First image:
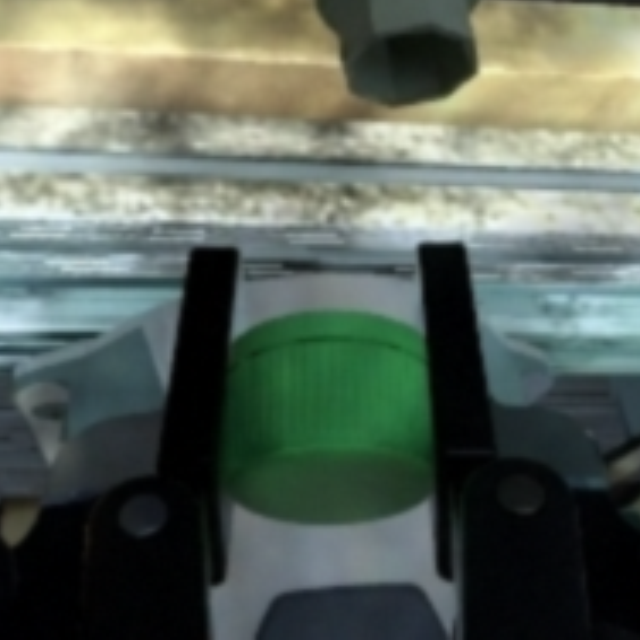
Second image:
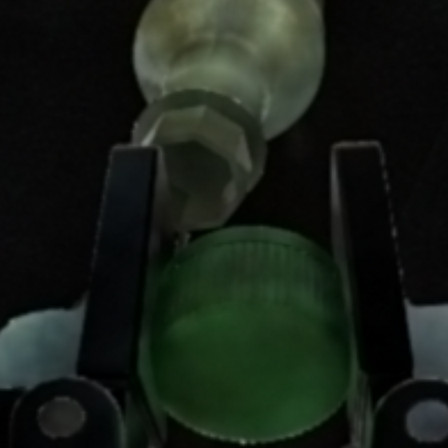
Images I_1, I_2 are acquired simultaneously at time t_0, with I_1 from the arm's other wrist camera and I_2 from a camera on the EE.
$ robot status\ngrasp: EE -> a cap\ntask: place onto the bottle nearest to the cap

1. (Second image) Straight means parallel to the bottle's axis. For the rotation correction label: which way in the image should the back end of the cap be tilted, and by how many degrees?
Left, 4°
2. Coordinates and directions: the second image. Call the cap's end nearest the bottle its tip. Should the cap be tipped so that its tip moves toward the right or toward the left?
Its tip should move toward the right.
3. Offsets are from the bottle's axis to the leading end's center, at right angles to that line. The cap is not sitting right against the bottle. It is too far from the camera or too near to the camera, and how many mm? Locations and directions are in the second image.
Too near to the camera, by 7.3 mm.
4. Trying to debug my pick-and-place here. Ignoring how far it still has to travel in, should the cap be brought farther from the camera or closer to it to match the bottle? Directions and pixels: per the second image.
Farther
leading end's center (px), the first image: x=329, y=359
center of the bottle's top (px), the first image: x=411, y=67
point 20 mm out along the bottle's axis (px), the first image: x=430, y=186
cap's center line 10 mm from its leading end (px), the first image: x=331, y=439
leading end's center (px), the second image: x=252, y=302
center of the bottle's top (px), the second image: x=187, y=183
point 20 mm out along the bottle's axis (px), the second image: x=168, y=241
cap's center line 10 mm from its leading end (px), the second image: x=250, y=349
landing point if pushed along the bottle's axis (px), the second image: x=273, y=167
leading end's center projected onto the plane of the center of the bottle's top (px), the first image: x=306, y=88
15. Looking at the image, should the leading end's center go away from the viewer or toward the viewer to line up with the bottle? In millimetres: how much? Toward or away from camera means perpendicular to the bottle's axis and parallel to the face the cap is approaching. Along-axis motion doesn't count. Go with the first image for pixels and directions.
2.1 mm toward
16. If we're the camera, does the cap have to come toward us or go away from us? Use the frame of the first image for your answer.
toward us
